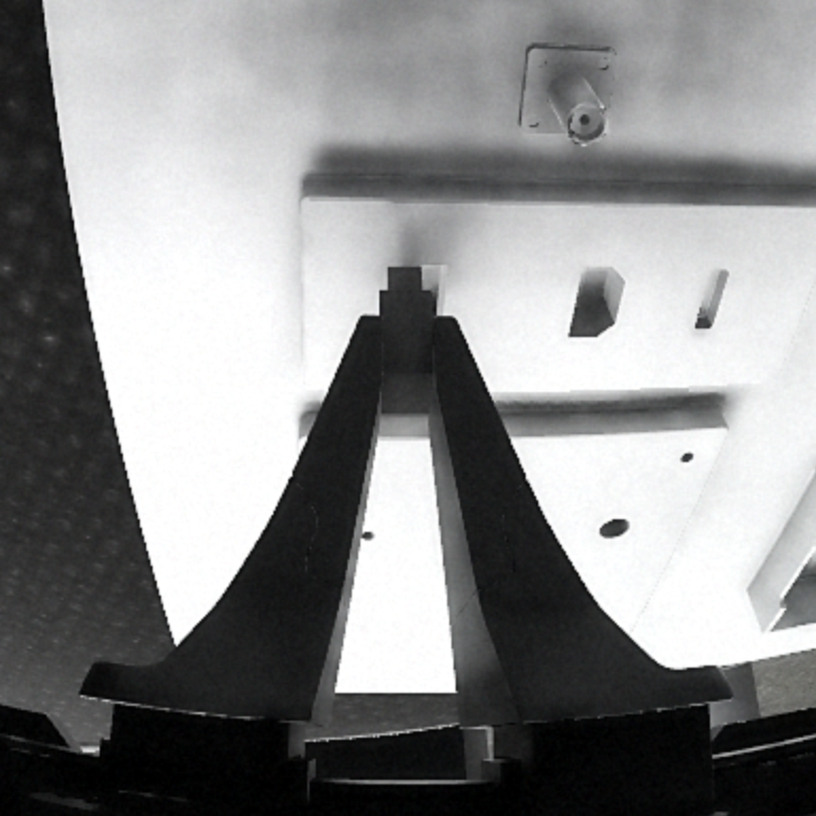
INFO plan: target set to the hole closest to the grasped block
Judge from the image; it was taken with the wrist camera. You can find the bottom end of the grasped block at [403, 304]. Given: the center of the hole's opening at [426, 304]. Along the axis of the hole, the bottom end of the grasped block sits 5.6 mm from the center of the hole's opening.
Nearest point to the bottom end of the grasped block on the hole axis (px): [427, 320]
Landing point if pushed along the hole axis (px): [402, 288]
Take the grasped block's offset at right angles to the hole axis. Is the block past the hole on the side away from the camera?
No
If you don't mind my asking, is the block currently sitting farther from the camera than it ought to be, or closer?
closer
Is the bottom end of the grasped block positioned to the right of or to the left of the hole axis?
Left
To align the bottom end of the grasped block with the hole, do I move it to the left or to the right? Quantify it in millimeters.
4.5 mm right
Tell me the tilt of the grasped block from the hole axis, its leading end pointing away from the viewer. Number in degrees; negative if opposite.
0
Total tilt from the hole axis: 1 deg
